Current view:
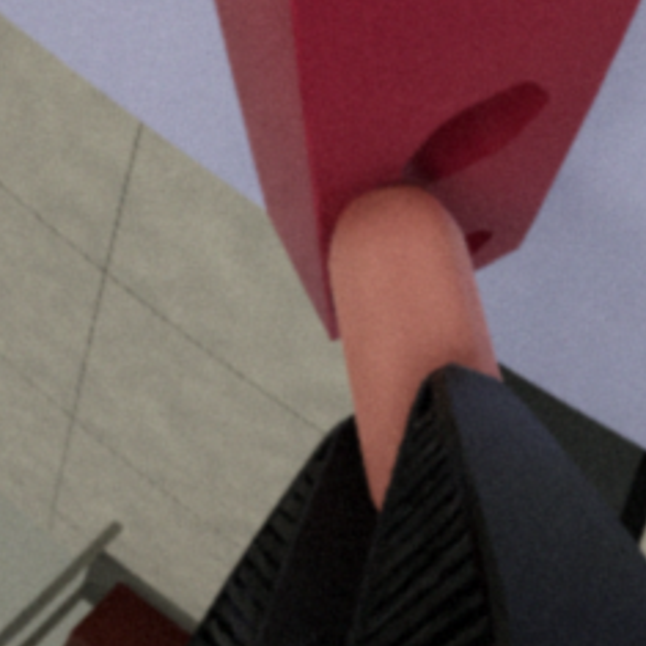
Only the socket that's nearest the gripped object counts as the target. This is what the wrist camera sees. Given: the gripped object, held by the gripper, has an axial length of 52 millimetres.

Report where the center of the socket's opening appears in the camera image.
(477, 135)
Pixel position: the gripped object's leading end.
(386, 204)
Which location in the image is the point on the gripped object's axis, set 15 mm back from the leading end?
(405, 293)
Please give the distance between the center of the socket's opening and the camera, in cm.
14.2 cm
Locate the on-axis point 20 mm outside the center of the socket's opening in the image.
(544, 243)
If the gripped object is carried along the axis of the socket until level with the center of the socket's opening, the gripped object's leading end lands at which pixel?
(380, 195)
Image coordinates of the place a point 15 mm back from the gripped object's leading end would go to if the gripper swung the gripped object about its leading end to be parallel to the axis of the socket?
(432, 287)
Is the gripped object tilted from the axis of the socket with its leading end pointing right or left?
right
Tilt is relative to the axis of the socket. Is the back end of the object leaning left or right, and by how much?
Left, 14°
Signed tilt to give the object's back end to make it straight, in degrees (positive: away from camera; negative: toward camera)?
+10°
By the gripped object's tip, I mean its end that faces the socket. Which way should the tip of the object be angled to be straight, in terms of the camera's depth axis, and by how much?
Toward the camera, 10°
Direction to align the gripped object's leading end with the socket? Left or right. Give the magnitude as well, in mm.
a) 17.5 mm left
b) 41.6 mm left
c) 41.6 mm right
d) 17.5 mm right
d
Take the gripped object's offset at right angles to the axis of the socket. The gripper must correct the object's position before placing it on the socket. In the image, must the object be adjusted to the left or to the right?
To the right
